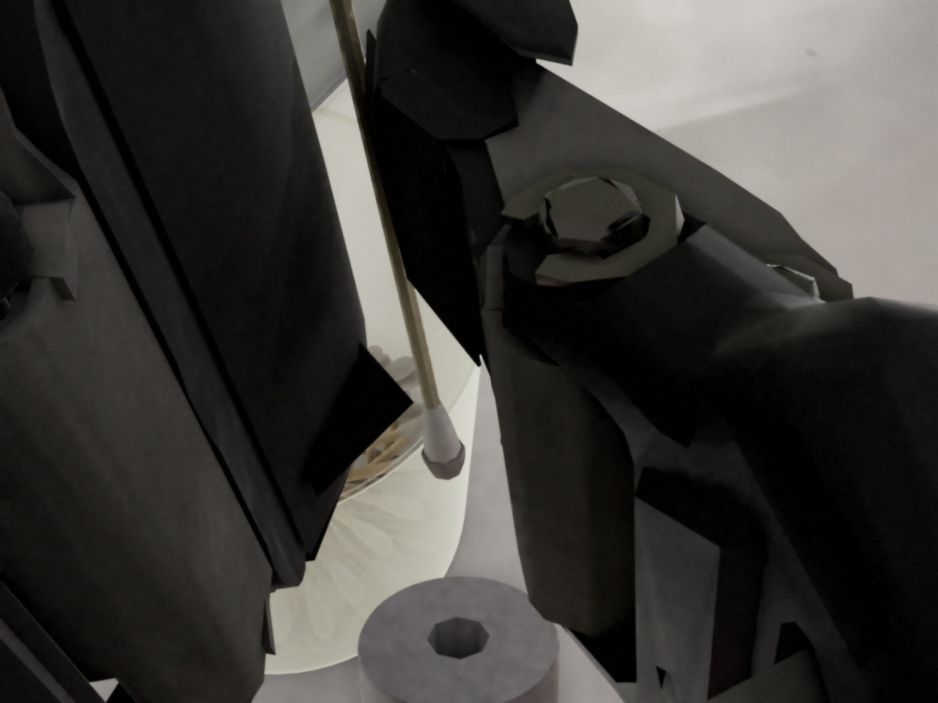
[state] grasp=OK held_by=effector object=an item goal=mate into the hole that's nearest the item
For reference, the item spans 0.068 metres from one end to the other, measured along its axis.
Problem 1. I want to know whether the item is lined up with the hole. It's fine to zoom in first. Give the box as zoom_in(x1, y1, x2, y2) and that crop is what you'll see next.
zoom_in(290, 213, 780, 703)
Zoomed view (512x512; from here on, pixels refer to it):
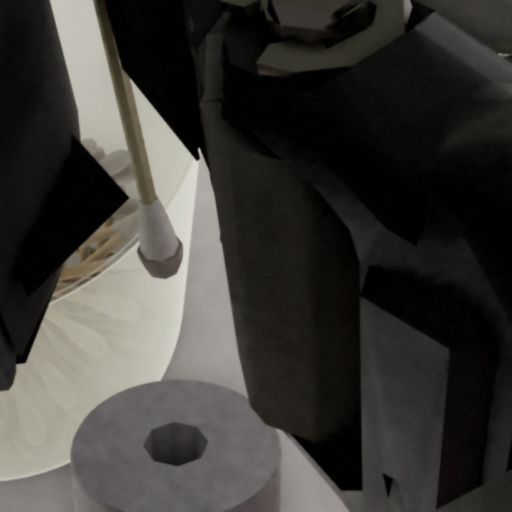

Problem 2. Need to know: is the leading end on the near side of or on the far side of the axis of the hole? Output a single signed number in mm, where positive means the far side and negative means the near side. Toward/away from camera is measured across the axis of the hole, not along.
4.1

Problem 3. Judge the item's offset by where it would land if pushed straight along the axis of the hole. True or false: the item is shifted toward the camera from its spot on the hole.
False

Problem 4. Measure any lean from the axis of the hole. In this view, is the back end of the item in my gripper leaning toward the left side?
Yes

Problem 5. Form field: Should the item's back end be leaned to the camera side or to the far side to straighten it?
The back end should be leaned 15° to the far side.

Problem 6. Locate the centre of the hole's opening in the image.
[175, 443]

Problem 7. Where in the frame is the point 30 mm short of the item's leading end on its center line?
[122, 85]

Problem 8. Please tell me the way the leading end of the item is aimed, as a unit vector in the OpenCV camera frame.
[0.14, 0.76, 0.64]

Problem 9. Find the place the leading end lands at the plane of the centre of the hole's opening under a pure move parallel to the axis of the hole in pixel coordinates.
[170, 423]

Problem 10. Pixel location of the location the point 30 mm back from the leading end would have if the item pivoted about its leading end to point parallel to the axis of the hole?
[158, 49]

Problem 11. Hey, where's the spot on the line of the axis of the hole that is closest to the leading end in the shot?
[171, 290]
